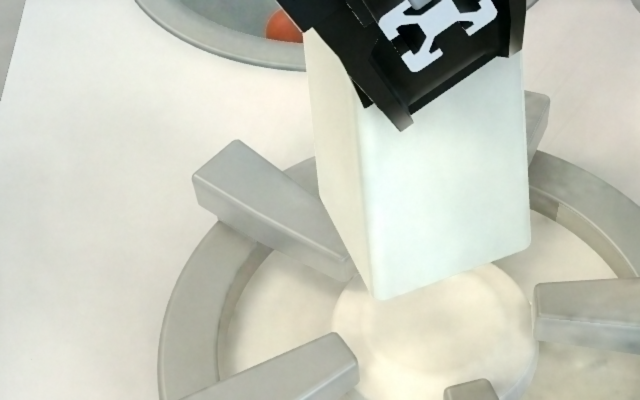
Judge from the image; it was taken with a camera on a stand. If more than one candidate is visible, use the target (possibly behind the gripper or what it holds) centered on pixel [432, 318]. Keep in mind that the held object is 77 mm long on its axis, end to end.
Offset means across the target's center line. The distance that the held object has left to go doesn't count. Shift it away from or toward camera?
Away

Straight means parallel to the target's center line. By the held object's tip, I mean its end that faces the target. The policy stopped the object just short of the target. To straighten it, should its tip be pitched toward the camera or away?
Its tip should be pitched away from the camera.

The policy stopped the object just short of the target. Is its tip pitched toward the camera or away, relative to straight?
Its tip is pitched toward the camera.

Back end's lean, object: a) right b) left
b

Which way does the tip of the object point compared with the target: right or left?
Right

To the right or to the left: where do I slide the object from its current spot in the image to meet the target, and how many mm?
To the right, 2.5 mm

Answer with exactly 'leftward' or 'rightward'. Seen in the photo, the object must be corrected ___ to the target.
rightward
